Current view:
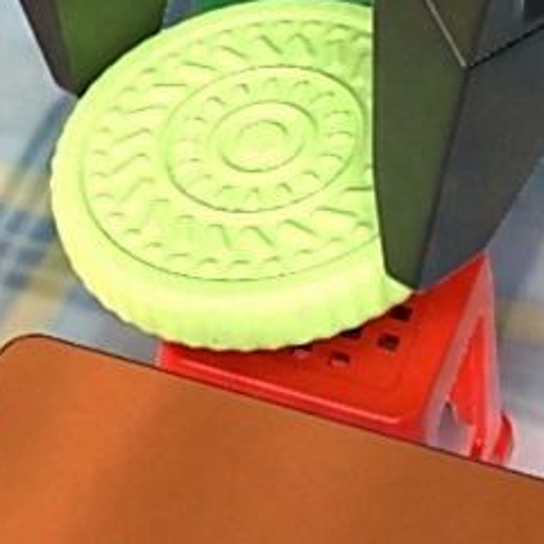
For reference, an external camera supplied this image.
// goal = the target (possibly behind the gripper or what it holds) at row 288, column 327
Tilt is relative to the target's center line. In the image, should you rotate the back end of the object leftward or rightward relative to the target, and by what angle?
Rightward, 10°
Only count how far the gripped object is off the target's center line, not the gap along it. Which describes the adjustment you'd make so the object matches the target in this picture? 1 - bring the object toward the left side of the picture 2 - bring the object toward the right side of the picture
2
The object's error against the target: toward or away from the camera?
Away
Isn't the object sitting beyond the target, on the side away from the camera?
Yes
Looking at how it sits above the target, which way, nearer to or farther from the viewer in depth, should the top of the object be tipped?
Toward the viewer
